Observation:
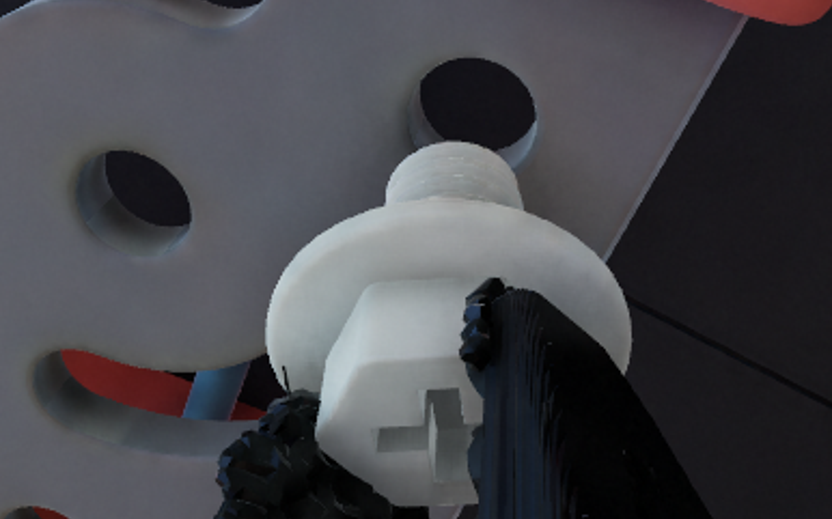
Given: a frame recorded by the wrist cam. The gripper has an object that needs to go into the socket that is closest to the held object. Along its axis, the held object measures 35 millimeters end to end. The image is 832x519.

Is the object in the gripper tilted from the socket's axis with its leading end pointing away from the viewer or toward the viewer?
Toward
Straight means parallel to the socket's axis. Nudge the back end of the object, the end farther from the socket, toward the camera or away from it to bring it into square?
Toward the camera
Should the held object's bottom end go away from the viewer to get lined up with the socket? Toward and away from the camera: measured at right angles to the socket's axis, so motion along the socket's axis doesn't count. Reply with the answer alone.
No
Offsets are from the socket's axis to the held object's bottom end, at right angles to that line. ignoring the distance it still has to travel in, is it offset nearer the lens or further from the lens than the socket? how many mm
further from the lens, 3 mm
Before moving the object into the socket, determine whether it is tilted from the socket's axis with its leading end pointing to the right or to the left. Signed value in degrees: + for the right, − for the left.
-10
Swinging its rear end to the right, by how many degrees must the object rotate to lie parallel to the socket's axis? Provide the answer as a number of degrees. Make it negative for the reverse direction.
-10
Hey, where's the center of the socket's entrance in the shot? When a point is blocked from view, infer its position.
(471, 122)
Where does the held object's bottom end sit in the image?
(455, 184)
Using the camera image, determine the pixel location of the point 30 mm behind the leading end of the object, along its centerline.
(448, 388)
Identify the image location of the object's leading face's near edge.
(474, 136)
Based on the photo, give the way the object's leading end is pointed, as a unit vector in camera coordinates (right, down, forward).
[0.01, -0.68, 0.73]
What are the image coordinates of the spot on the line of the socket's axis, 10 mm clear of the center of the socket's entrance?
(460, 155)
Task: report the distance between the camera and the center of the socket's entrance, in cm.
11.9 cm
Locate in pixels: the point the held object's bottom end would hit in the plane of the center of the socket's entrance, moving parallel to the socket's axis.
(467, 148)
